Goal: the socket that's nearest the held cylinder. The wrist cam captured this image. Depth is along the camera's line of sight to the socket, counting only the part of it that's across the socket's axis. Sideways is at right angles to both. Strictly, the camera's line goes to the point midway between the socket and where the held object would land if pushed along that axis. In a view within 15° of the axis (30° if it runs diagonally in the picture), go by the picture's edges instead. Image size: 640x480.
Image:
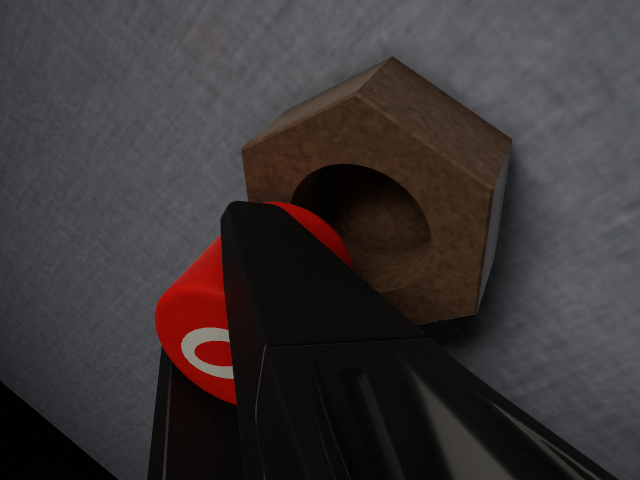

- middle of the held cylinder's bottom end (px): (292, 258)
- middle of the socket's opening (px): (357, 232)
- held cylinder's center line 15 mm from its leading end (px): (259, 302)
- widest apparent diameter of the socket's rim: 151 px
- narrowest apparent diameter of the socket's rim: 117 px
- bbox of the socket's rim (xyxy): [289, 163, 430, 292]
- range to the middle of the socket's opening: 11.5 cm
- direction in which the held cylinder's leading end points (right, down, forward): [0.39, -0.54, 0.75]
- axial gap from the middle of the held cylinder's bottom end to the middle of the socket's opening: 2.5 mm
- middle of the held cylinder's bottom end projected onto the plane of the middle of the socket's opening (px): (297, 251)

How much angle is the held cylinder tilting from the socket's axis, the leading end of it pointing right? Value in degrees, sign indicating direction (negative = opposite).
-1

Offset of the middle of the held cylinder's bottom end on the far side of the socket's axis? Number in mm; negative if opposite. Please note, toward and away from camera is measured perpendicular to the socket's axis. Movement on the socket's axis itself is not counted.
13.9

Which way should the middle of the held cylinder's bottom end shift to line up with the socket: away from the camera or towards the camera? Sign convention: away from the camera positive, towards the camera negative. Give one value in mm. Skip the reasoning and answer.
-13.9
